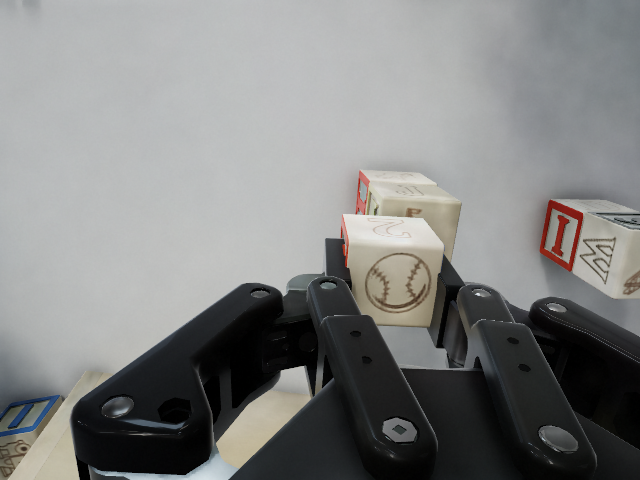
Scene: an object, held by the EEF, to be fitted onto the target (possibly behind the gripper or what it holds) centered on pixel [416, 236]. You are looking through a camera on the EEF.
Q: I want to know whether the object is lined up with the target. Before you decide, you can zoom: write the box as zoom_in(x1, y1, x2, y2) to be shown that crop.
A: zoom_in(220, 120, 520, 420)
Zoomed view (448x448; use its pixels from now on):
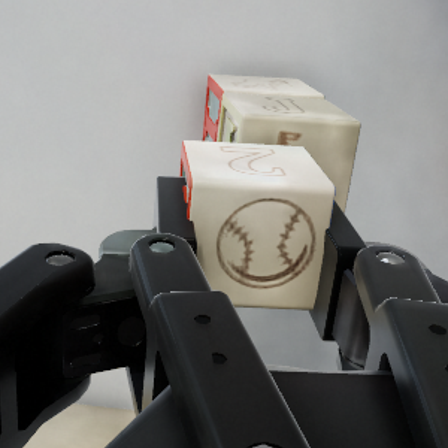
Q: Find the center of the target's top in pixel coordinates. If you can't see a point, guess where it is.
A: (294, 174)
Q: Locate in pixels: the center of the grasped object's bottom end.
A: (236, 197)
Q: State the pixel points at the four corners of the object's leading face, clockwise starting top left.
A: (181, 138), (303, 145), (288, 253), (173, 248)
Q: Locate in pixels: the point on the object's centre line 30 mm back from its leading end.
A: (256, 249)
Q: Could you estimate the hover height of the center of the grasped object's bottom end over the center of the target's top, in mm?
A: 3 mm
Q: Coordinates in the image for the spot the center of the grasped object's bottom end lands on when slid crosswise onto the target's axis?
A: (296, 177)
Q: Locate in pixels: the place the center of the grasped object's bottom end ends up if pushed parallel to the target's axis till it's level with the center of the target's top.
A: (234, 194)
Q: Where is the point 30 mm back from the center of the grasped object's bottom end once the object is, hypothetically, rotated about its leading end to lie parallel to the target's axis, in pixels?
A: (263, 245)
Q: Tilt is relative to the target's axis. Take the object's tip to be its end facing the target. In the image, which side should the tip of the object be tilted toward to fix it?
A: Left
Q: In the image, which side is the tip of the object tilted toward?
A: Right
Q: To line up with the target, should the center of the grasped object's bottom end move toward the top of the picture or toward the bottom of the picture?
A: Up
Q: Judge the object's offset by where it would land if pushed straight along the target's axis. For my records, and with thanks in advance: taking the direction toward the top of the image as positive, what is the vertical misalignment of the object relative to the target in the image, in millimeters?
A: -5 mm
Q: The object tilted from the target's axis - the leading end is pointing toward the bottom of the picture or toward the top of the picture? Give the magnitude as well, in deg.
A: Up, 1.5°
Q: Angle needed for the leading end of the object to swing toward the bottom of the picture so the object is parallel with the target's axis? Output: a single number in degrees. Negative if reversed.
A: 1.5
